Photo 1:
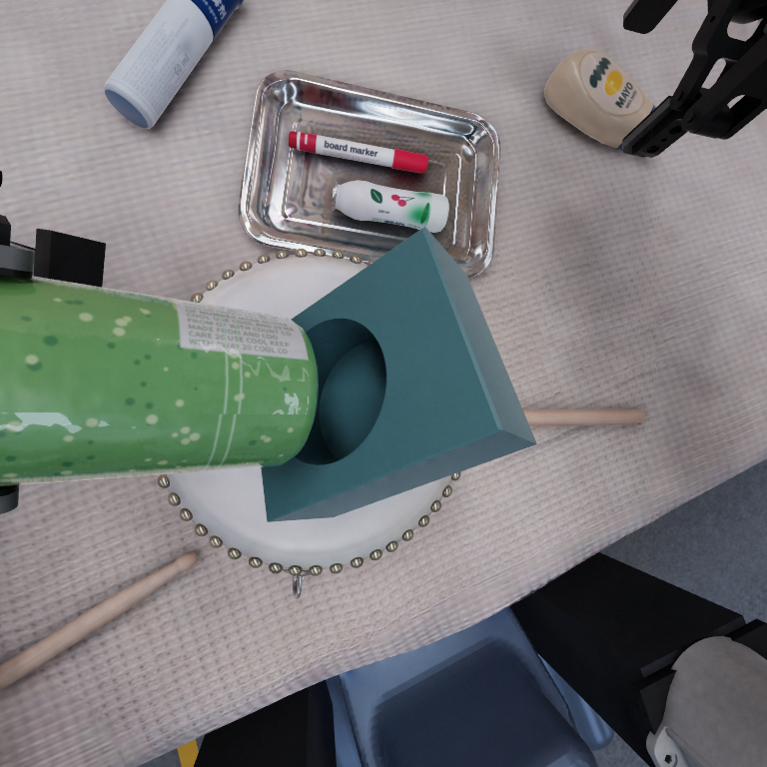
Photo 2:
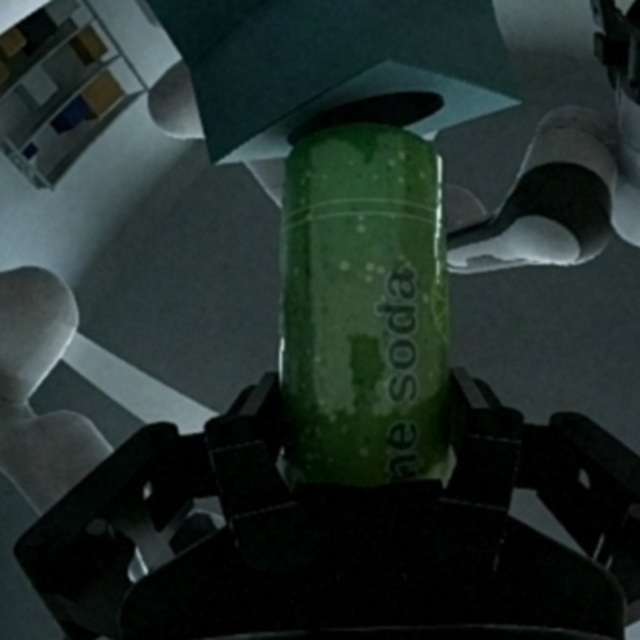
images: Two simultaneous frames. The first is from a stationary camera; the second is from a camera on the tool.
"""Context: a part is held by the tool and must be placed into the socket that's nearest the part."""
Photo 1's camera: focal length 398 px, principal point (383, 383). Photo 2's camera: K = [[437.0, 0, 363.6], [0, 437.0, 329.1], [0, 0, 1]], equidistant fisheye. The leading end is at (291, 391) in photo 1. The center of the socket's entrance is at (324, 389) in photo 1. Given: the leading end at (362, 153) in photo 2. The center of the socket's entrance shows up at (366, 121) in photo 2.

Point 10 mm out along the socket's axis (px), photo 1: (306, 383)
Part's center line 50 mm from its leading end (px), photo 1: (142, 384)
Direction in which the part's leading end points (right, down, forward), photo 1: [0.80, 0.05, 0.59]
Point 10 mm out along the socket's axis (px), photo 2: (373, 146)
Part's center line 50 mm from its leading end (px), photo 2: (364, 289)
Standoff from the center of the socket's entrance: 1.24 cm
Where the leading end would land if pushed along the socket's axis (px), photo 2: (353, 122)
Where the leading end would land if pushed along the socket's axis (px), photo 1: (313, 397)
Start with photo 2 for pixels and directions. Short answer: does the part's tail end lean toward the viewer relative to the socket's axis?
Yes
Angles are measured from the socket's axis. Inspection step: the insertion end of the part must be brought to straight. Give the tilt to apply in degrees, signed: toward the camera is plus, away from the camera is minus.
17°
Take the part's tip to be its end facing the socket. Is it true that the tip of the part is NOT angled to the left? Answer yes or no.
yes
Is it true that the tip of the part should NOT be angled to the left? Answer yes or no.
no
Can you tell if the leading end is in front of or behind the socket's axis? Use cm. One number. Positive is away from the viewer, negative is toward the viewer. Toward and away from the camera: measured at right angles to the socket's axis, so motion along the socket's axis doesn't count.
-0.43
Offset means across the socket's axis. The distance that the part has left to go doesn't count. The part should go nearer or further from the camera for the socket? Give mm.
Further, 4.3 mm.
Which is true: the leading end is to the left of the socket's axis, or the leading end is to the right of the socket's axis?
Left
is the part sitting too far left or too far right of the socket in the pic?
too far left
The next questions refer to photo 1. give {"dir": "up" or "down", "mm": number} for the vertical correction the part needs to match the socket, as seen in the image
{"dir": "up", "mm": 4.6}
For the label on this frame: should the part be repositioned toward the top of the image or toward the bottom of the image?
Top
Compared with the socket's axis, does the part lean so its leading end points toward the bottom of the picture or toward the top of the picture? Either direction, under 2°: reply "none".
Up
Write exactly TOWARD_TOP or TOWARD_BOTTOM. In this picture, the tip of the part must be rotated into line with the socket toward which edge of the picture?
TOWARD_BOTTOM
